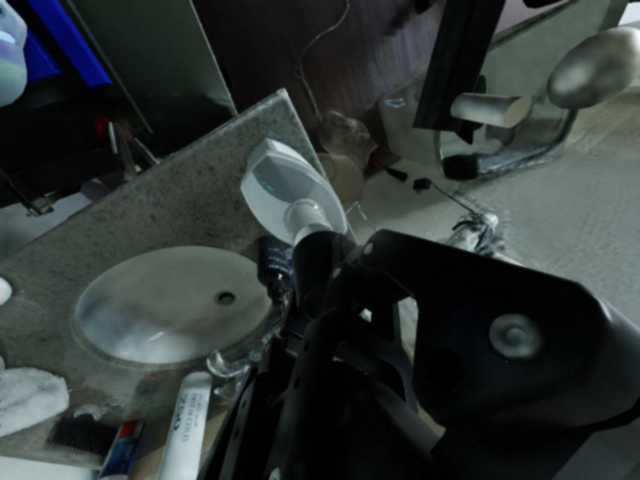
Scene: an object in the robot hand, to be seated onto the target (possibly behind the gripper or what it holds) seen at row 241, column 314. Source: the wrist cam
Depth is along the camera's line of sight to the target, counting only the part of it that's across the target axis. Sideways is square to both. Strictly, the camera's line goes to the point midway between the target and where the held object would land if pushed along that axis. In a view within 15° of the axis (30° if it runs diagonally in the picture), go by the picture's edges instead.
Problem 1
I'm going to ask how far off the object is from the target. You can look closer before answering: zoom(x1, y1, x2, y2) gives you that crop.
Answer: zoom(260, 160, 390, 290)
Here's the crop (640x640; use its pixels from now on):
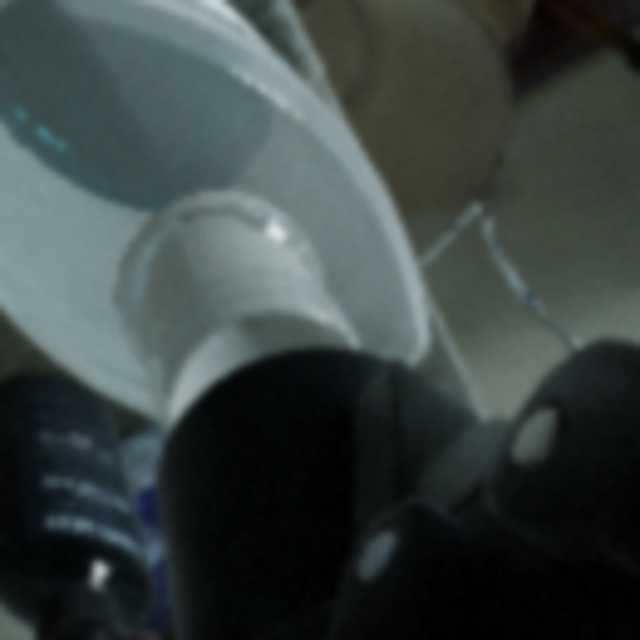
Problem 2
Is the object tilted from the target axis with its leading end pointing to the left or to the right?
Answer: Right
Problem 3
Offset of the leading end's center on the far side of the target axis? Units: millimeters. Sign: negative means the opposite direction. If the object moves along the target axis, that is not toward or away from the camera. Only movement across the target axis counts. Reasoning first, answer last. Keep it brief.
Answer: Leading end at (304, 471), target at (267, 400)
Gap along the axis ≈ 31.3 mm
Pushed straight on, it lands at (254, 365)
Its miss has a component of 37.1 px nearer to the camera
Scale that way ≈ 5.13 px/mm
Offset = 37.1 / 5.13 = 7.2 mm
Final answer: -7.2
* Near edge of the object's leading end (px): (250, 358)
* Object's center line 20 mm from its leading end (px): (333, 573)
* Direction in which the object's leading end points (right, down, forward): [-0.17, -0.57, 0.80]
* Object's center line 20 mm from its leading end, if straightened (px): (347, 560)
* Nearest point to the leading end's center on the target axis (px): (318, 509)
